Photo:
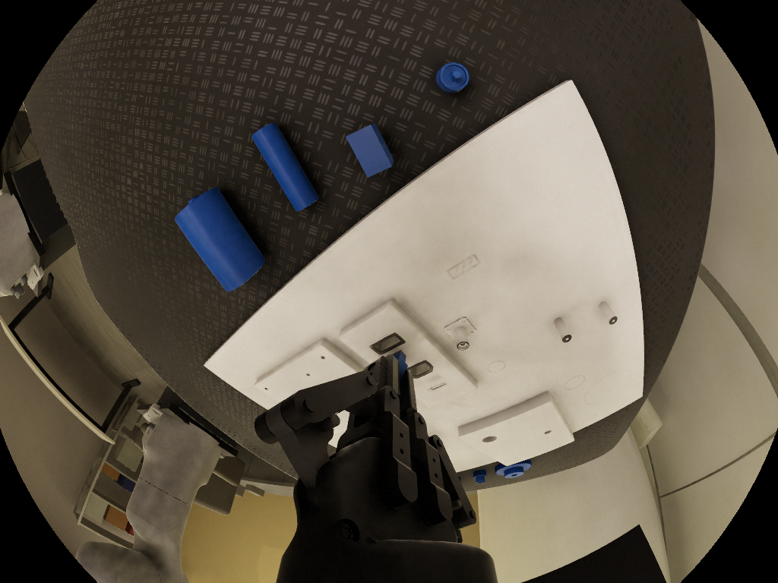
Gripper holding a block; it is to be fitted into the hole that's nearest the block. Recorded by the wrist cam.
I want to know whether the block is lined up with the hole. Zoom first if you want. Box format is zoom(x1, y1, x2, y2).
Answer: zoom(330, 300, 430, 400)
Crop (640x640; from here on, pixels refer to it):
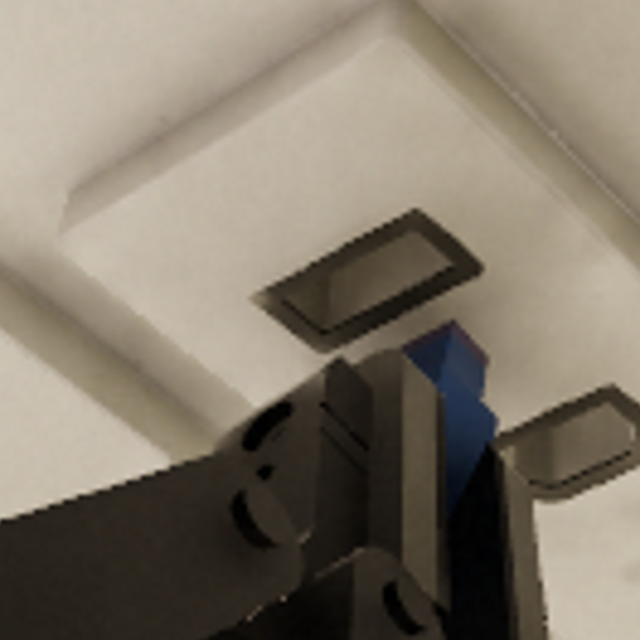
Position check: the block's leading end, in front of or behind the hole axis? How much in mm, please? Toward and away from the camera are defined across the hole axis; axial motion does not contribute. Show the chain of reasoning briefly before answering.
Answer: Leading end at (406, 371), hole at (367, 284)
Gap along the axis ≈ 4.2 mm
Pushed straight in, it lands at (408, 343)
Its miss has a component of 55.5 px away from the viewer
Scale that way ≈ 6.01 px/mm
Offset = 55.5 / 6.01 = 9.2 mm
Answer: 9.2 mm behind
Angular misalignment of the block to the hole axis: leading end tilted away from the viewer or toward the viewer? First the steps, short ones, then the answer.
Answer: Leading end at (406, 371)
10 mm back along its center line: (394, 431)
If it were straight, that would be at (401, 441)
The difference has a component of 8.0 px toward the viewer
At about 5.73 px/mm, that's 8.0 / 5.73 = 1.4 mm
Its rear end leans asin(1.4 / 10) = 8° that way, so its leading end points away from the viewer
Answer: away
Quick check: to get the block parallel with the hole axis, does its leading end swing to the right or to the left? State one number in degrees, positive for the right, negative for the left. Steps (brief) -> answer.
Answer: Leading end at (406, 371)
10 mm back along its center line: (394, 431)
If it were straight, that would be at (401, 441)
The difference has a component of 7.9 px to the left
At about 9.31 px/mm, that's 7.9 / 9.31 = 0.8 mm
Its rear end leans asin(0.8 / 10) = 5° that way, so its leading end points to the right
Answer: -5
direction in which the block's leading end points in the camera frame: [0.14, -0.46, 0.88]
